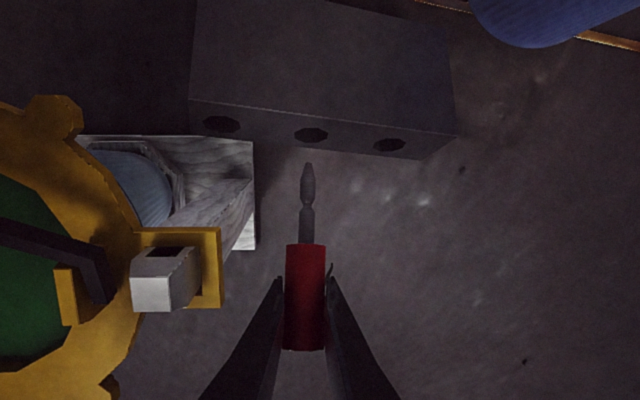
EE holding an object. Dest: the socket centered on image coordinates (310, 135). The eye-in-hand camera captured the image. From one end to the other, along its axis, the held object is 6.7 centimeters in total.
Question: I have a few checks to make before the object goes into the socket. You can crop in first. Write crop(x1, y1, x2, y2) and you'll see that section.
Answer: crop(100, 40, 460, 400)
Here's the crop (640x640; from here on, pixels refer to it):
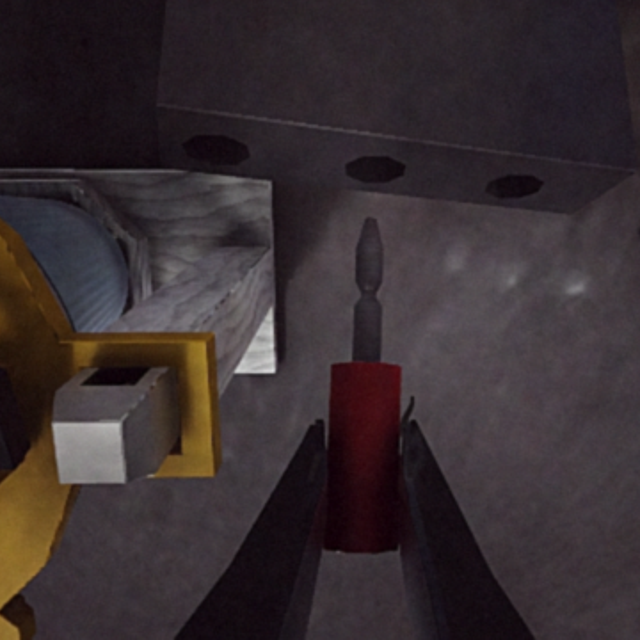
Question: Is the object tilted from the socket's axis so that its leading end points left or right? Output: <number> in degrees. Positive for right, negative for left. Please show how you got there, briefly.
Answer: Leading end at (370, 218)
50 mm back along its center line: (363, 456)
If it were straight, that would be at (371, 456)
The difference has a component of 8.0 px left
At about 5.08 px/mm, that's 8.0 / 5.08 = 1.6 mm
Its rear end leans asin(1.6 / 50) = 2° that way, so its leading end points right
=> 2
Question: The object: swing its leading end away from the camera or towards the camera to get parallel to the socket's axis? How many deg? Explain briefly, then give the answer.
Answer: If it were straight, the object would be seen about 68° from end-on
It's seen about 69° from end-on
Its rear end leans 69 - 68 = 1° away from the camera, so its leading end points towards the camera
=> away, 1°
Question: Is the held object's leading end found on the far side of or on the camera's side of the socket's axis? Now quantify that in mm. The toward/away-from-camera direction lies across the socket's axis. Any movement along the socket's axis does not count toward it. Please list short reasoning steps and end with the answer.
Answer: Leading end at (370, 218), socket at (375, 170)
Gap along the axis ≈ 22.2 mm
Pushed straight in, it lands at (370, 127)
Its miss has a component of 42.5 px towards the camera
Scale that way ≈ 1.95 px/mm
Offset = 42.5 / 1.95 = 21.8 mm
=> camera's side, 21.8 mm
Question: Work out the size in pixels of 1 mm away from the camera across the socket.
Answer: 1.7
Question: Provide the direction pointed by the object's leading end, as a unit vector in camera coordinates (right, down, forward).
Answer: [0.02, -0.97, 0.26]
